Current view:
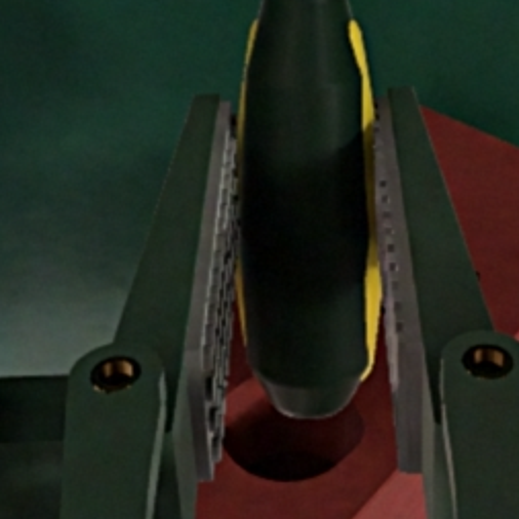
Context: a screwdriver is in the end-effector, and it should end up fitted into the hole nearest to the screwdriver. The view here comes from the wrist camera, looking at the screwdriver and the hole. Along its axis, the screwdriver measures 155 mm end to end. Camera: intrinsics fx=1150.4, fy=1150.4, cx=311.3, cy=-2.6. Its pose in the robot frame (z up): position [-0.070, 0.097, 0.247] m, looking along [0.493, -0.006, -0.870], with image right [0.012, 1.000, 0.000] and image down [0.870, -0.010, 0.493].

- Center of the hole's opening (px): (288, 422)
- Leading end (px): (310, 405)
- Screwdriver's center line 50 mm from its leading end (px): (307, 143)
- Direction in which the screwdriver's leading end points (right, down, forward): [0.01, 0.98, 0.19]
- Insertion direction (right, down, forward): [0.01, 0.87, 0.49]
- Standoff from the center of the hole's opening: 2 mm
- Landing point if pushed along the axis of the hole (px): (310, 414)
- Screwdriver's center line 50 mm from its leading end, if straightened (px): (306, 190)
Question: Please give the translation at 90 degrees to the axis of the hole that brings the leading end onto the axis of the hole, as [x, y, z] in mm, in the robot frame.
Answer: [0.0, -4.0, 1.8]
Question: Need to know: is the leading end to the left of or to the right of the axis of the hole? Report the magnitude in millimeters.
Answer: Right, 4 mm
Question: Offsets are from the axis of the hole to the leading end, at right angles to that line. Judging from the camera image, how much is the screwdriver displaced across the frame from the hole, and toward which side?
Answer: 4 mm toward the right
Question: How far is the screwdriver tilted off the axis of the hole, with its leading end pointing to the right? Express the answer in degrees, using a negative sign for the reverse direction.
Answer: -1
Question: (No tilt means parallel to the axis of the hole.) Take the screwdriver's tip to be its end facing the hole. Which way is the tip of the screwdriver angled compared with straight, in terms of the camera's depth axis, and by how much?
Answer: Toward the camera, 19°
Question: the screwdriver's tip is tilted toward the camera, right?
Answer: yes
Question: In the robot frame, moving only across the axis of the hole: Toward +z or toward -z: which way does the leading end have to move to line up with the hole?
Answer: +z
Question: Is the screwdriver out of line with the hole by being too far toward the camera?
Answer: No
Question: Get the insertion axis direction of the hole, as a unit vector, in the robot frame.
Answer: [1.00, 0.00, 0.00]
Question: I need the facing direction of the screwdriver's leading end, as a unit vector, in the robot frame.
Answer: [0.95, 0.00, 0.32]
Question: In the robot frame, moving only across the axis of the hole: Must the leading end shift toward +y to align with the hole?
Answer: No
